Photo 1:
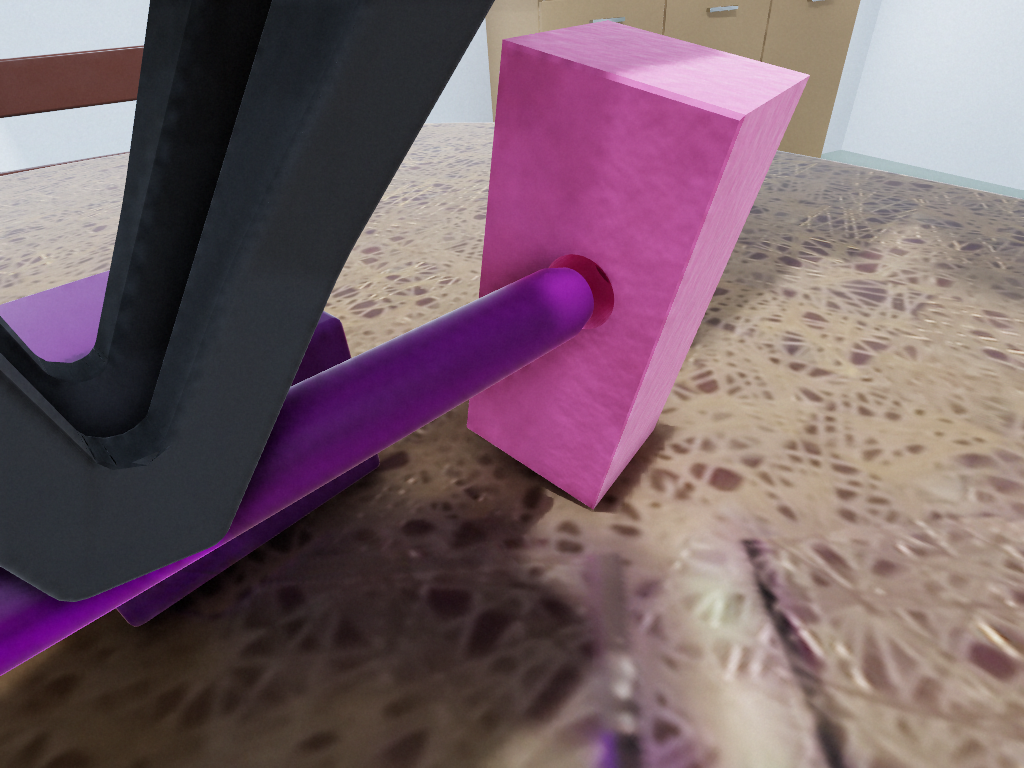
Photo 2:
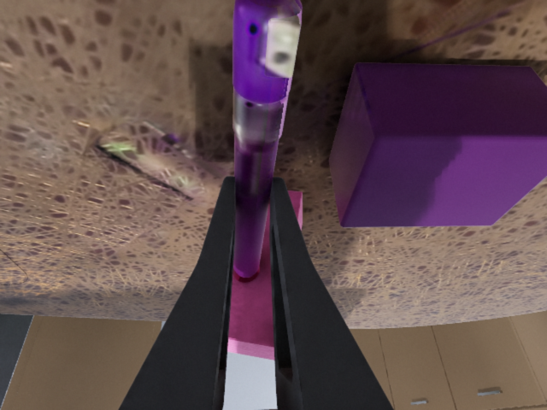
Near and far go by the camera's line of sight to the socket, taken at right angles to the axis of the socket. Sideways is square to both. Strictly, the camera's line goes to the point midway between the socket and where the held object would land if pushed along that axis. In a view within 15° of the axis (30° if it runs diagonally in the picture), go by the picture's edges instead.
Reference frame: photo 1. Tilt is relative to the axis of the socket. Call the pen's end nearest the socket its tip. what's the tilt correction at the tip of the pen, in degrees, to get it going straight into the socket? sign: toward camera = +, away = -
-6.7°
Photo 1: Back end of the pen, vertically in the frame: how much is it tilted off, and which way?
7.7°, up
